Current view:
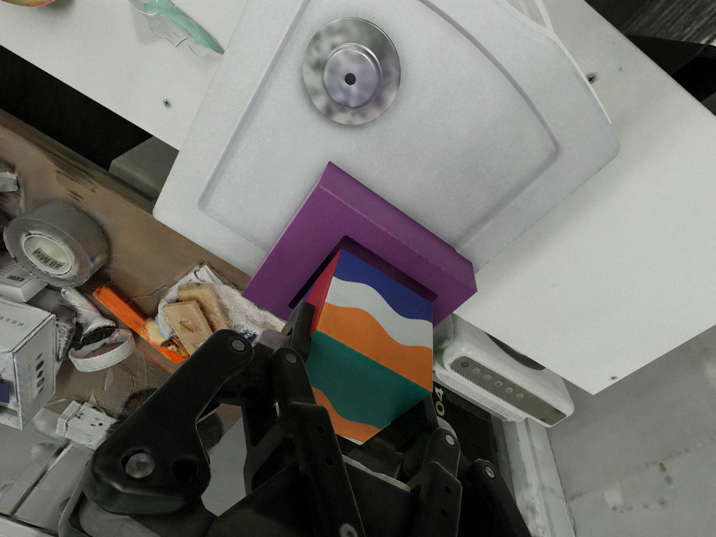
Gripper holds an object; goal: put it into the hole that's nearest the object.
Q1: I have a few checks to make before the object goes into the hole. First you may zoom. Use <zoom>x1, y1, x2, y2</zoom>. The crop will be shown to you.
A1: <zoom>210, 180, 540, 510</zoom>
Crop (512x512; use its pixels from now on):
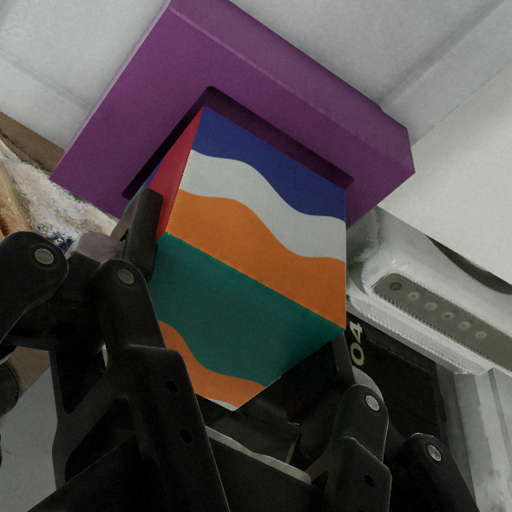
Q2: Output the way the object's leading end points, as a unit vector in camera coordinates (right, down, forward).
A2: [0.14, -0.59, 0.79]
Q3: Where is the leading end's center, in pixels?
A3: [231, 198]
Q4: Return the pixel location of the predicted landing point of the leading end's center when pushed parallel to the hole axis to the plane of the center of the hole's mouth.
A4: [234, 180]
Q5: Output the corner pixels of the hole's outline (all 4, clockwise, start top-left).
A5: [209, 83], [356, 179], [253, 271], [120, 195]
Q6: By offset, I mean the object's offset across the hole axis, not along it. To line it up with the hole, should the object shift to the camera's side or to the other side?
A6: the other side
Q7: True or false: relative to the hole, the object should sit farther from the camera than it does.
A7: True
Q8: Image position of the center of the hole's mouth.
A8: [233, 187]
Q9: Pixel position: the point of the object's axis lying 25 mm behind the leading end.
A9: [220, 250]
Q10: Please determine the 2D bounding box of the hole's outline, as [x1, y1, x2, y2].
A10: [120, 83, 356, 271]
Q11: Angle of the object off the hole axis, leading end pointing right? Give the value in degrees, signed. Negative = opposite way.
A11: 1
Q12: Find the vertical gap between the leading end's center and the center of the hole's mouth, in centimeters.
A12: 0.98
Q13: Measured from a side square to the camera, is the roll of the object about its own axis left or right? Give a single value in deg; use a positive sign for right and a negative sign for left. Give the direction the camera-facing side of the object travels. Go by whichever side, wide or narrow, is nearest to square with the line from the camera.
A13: 24
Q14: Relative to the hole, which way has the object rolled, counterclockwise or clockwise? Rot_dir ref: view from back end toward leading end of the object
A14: counterclockwise
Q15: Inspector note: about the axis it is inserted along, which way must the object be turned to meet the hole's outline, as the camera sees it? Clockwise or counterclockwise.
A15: clockwise
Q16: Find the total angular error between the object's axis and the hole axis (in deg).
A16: 2
